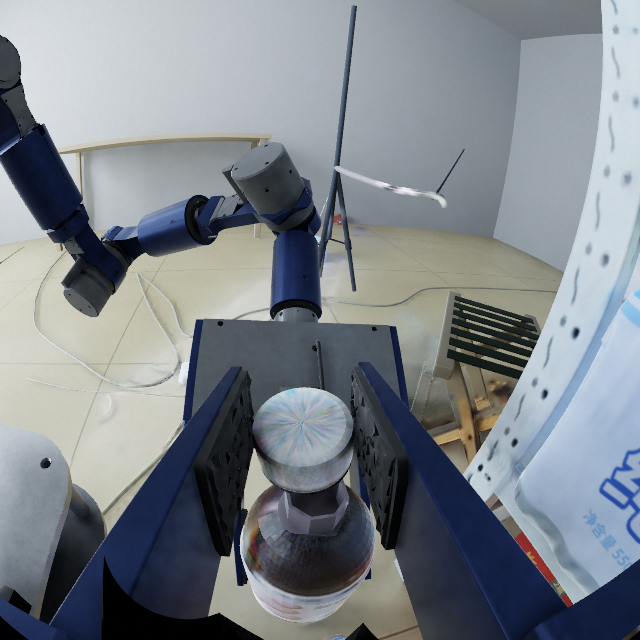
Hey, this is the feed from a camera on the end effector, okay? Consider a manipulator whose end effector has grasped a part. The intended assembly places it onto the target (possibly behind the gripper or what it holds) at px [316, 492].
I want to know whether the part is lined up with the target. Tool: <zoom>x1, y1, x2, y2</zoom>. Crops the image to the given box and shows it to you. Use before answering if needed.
<zoom>190, 370, 370, 550</zoom>
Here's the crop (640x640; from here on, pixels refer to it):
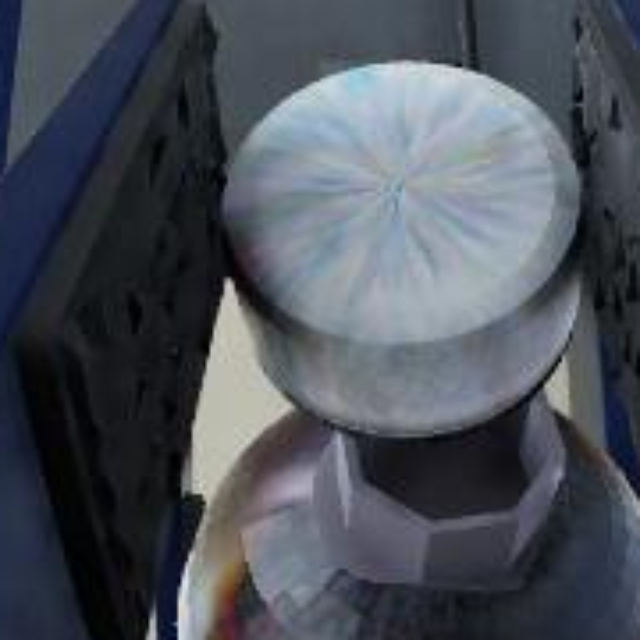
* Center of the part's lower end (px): (410, 297)
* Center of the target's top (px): (451, 434)
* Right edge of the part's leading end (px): (576, 309)
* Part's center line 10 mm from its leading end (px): (404, 239)
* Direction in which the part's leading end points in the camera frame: [0.02, 0.82, 0.57]
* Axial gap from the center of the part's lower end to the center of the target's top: 0.0271 m
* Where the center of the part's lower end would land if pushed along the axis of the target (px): (394, 437)
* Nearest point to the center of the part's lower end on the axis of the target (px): (476, 294)

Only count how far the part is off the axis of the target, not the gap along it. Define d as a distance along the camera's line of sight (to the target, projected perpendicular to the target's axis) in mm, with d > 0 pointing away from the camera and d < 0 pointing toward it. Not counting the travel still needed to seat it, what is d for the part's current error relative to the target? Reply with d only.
-1.5

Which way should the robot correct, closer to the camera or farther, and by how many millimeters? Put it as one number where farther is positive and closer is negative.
+1.5 mm

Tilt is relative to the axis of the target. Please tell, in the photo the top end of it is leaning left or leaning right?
left

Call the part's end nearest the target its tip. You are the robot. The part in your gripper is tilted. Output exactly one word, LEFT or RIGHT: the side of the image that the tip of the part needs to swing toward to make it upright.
LEFT

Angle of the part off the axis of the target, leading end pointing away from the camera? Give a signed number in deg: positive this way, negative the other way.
7
